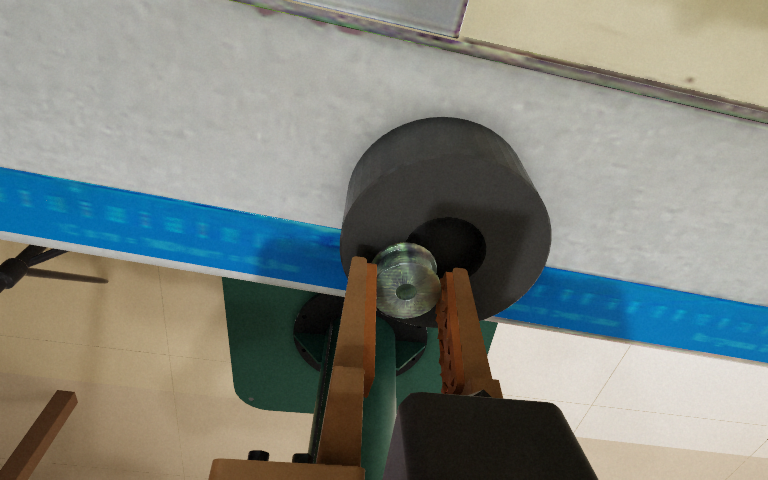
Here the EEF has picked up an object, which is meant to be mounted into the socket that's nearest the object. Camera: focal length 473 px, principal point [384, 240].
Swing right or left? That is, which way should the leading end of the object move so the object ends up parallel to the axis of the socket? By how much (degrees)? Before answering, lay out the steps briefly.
Leading end at [403, 270]
10 mm back along its center line: [406, 290]
If it were straight, that would be at [404, 291]
The difference has a component of 1.6 px right
At about 3.44 px/mm, that's 1.6 / 3.44 = 0.5 mm
Its rear end leans asin(0.5 / 10) = 3° that way, so its leading end points left
Answer: Right, 3 deg
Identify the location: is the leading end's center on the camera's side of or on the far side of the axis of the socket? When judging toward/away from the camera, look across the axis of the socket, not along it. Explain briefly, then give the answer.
Leading end at [403, 270], socket at [444, 252]
Gap along the axis ≈ 1.5 mm
Pushed straight in, it lands at [403, 267]
Its miss has a component of 10.2 px away from the camera
Scale that way ≈ 2.62 px/mm
Offset = 10.2 / 2.62 = 3.9 mm
Answer: Far side
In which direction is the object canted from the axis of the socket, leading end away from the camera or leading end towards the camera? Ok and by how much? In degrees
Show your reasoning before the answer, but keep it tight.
If it were straight, the object would be seen about 38° from end-on
It's seen about 37° from end-on
Its rear end leans 38 - 37 = 1° towards the camera, so its leading end points away from the camera
Answer: Away, 1 deg
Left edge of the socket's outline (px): [403, 256]
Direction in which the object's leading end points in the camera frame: [-0.04, -0.54, 0.84]
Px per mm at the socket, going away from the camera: 2.7
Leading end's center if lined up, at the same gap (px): [445, 255]
